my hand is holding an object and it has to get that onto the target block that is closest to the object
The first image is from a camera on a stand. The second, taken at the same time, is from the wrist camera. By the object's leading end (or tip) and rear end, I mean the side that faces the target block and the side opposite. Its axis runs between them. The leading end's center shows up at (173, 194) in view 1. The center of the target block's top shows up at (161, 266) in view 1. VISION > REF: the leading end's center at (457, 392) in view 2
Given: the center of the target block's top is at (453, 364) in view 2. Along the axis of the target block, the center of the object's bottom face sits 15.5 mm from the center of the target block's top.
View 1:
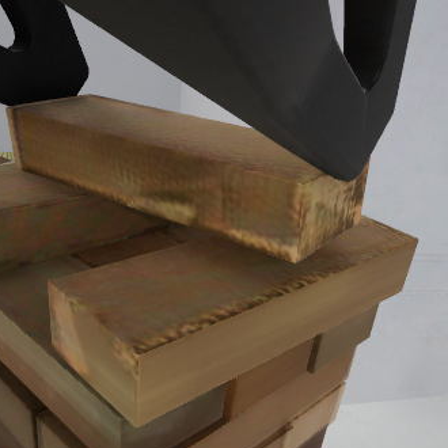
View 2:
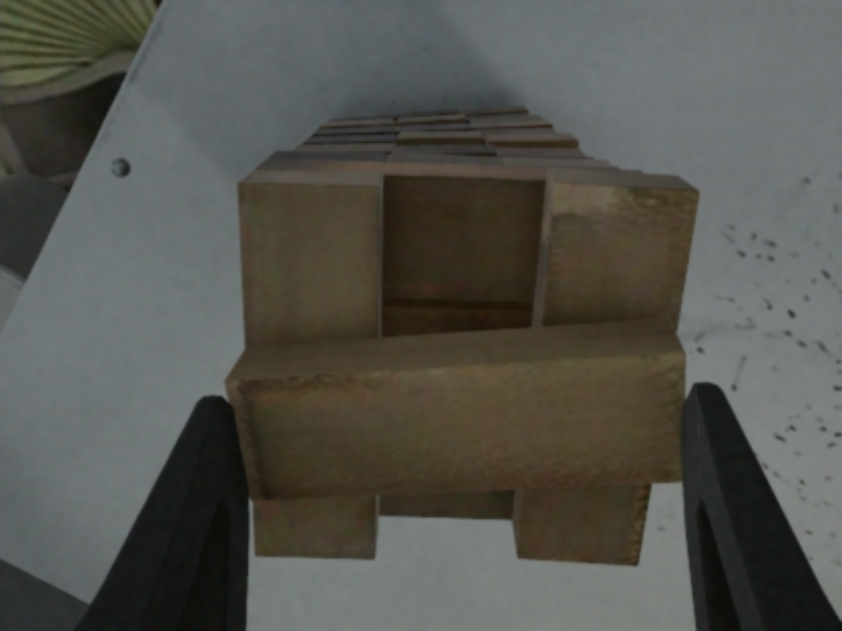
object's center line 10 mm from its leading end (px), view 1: (172, 141)
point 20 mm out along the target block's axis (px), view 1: (168, 172)
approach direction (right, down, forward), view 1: [-0.13, 0.83, 0.54]
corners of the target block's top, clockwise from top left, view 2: (380, 304), (531, 308), (523, 421), (379, 417)
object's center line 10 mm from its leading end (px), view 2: (454, 422)
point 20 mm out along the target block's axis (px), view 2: (457, 413)
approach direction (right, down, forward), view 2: [0.01, -0.34, 0.94]
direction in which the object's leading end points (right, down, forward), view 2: [0.09, -0.38, 0.92]
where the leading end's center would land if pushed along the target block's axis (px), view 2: (454, 356)
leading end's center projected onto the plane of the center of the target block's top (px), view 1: (167, 264)

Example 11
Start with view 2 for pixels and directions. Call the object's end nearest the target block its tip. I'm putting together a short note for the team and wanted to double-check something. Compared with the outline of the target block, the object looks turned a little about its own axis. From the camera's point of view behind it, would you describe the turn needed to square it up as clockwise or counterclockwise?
Clockwise

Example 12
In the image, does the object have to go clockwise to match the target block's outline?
Yes.

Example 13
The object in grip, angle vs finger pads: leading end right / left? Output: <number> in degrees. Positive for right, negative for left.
0

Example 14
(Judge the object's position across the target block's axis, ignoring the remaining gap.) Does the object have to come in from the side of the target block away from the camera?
No

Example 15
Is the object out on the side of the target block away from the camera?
No

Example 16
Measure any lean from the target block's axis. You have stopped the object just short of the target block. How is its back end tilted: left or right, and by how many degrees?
Left, 5°

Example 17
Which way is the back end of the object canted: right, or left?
It's canted left.

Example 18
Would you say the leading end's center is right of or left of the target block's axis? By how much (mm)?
right, 0.3 mm

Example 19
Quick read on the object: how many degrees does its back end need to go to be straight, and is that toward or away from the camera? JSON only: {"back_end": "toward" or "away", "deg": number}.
{"back_end": "toward", "deg": 2}

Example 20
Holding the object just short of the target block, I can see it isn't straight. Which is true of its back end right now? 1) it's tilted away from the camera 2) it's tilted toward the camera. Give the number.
1

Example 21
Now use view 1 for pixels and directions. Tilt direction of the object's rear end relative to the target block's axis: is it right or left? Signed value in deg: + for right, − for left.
-5
